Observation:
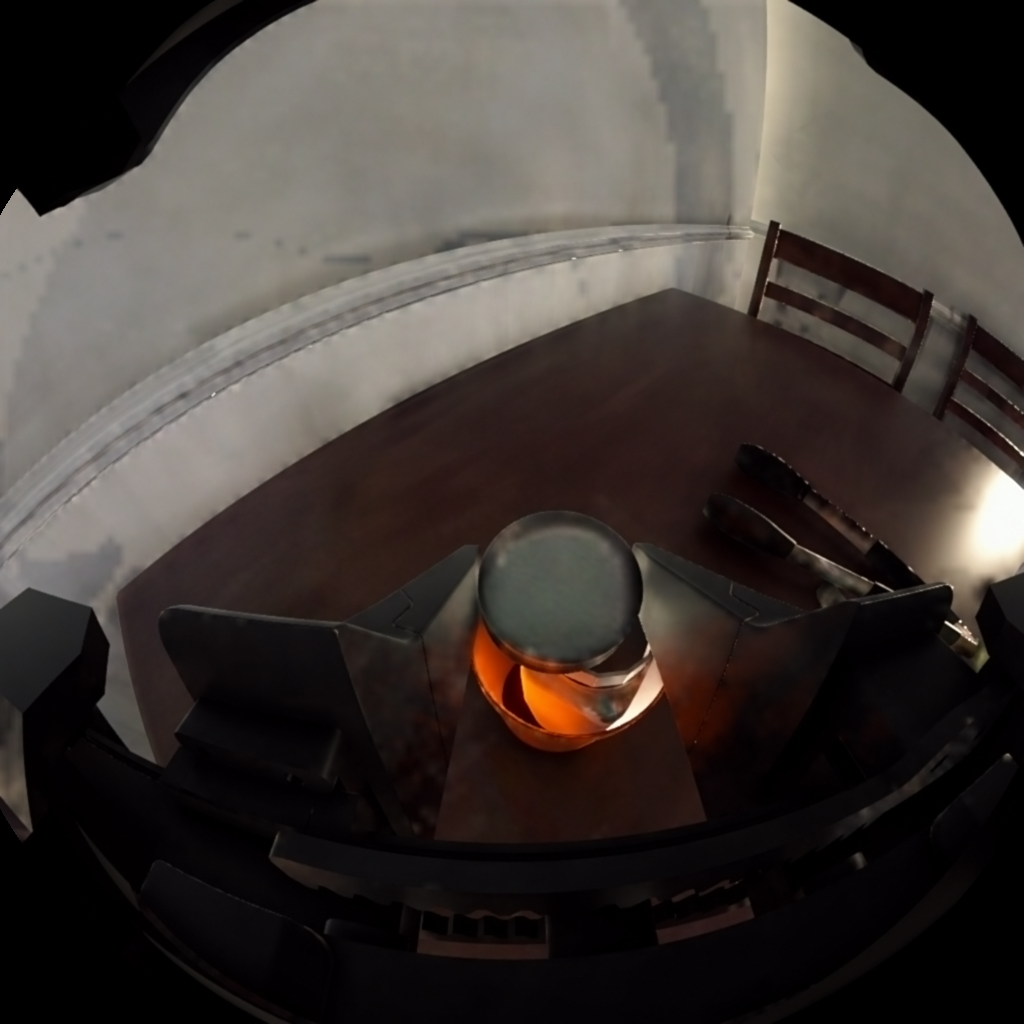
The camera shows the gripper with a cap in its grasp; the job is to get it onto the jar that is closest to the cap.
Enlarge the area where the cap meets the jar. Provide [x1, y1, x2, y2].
[400, 400, 780, 780]
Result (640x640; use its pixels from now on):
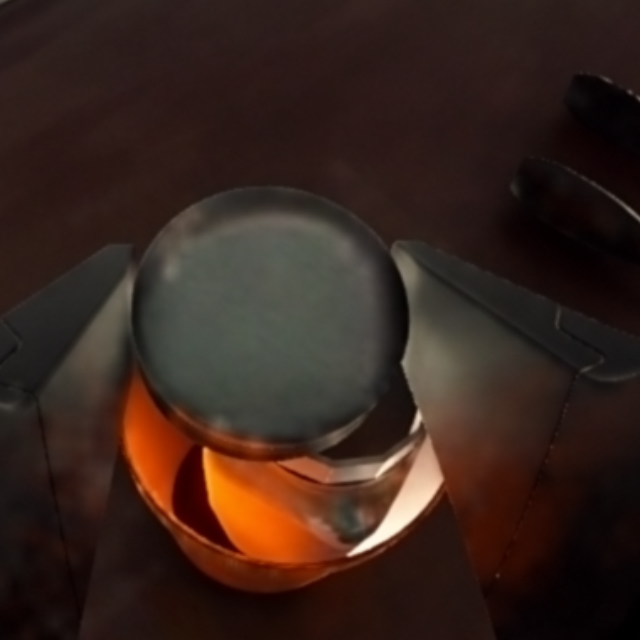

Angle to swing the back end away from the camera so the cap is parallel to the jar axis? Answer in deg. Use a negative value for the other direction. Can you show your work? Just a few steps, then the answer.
If it were straight, the cap would be seen about 30° from end-on
It's seen about 22° from end-on
Its back end leans 30 - 22 = 8° nearer to the camera, so its bottom points further from the camera
So: 8

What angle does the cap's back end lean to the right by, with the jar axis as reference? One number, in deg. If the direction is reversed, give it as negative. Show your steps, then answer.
Bottom at [265, 335]
10 mm back along its center line: [271, 310]
If it were straight, that would be at [269, 301]
The difference has a component of 4.0 px to the right
At about 6.67 px/mm, that's 4.0 / 6.67 = 0.6 mm
Its back end leans asin(0.6 / 10) = 3° that way, so its bottom points to the left
So: 3
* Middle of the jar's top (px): [344, 376]
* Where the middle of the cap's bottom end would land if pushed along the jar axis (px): [258, 378]
